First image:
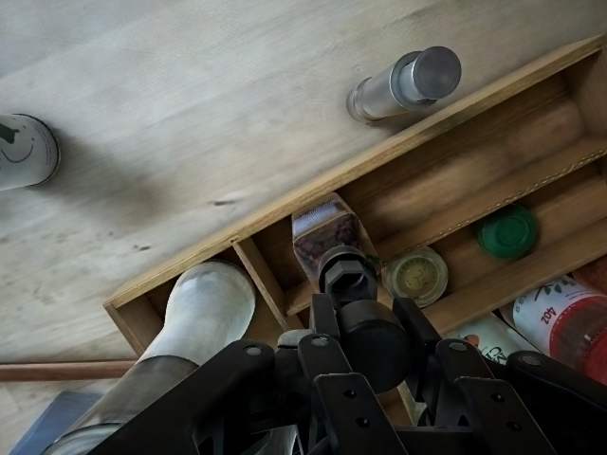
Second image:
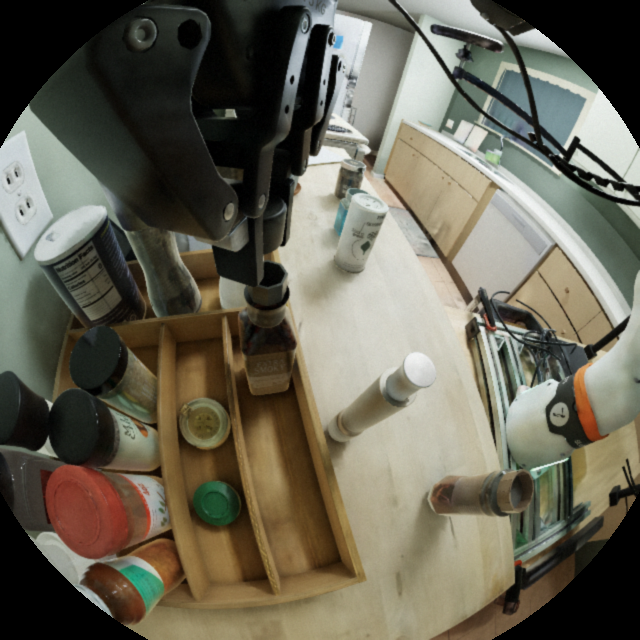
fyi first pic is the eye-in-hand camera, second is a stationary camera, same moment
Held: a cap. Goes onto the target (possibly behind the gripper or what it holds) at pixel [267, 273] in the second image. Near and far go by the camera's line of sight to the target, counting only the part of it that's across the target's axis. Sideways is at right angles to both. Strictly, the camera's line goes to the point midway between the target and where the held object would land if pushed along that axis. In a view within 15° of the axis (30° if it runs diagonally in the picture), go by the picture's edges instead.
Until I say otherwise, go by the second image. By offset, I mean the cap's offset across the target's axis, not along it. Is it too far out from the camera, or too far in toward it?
Too far out from the camera, 2 mm.
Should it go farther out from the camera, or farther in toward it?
Farther in toward the camera, 2 mm.
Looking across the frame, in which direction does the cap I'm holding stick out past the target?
To the left.
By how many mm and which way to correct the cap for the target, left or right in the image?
7 mm right
